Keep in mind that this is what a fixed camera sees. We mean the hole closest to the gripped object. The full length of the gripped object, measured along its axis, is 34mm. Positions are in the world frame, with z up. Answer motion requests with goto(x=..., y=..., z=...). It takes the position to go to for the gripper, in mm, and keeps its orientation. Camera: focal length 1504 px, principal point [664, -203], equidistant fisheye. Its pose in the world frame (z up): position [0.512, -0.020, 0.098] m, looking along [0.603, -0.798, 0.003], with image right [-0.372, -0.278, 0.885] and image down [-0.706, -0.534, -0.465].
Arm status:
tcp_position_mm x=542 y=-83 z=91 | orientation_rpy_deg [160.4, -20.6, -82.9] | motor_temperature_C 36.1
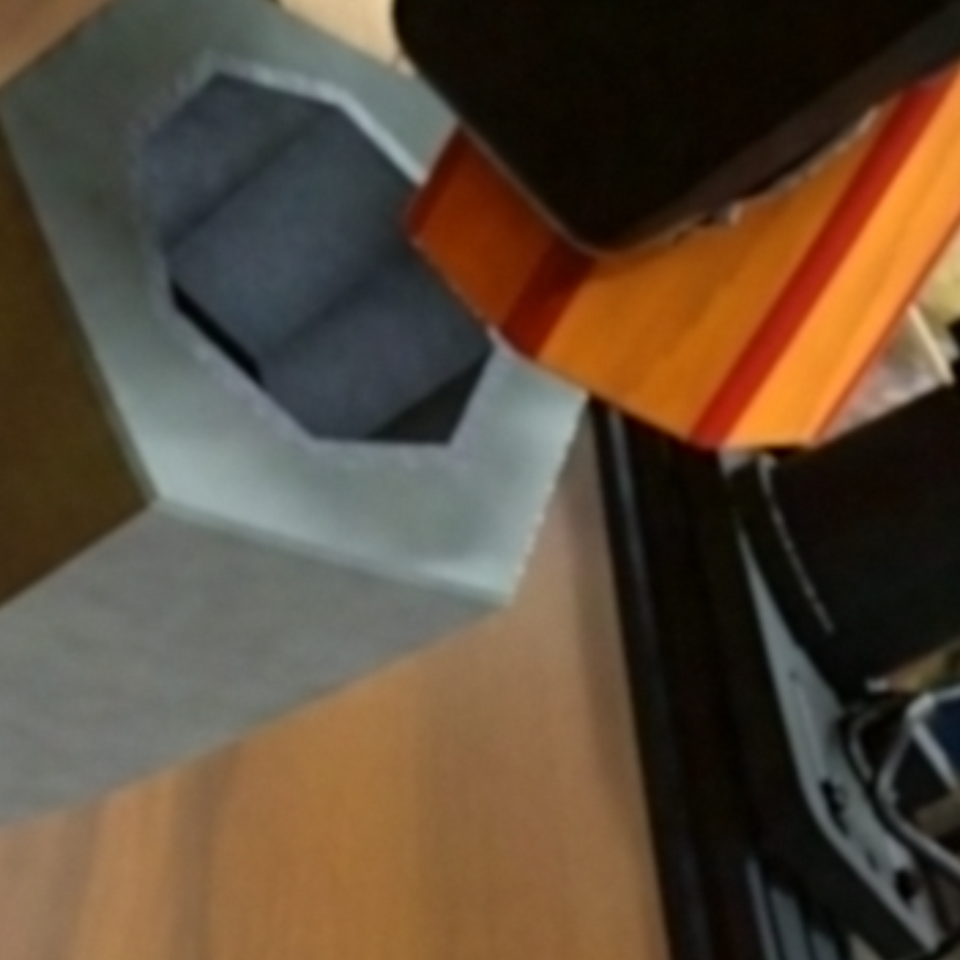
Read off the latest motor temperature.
36.1 C
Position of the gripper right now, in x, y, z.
x=542 y=-83 z=91
